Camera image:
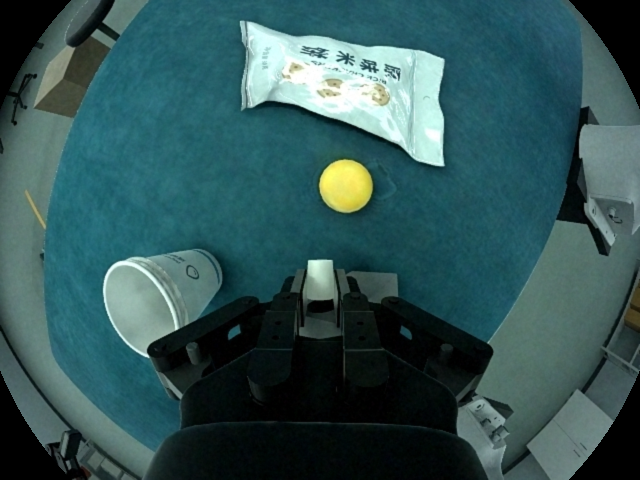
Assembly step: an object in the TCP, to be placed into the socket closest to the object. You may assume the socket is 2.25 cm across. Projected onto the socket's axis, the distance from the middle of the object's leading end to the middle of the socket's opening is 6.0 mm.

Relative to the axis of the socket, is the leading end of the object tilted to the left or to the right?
Left
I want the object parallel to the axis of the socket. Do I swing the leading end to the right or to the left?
Right
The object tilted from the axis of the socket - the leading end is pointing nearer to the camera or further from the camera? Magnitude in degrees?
Nearer, 10 degrees
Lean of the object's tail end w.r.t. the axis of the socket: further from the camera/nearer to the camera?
Further
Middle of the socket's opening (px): (322, 305)
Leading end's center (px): (320, 297)
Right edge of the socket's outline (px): (339, 302)
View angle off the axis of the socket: 66 degrees
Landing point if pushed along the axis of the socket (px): (321, 305)
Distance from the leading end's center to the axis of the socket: 0.3 mm
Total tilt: 13 degrees
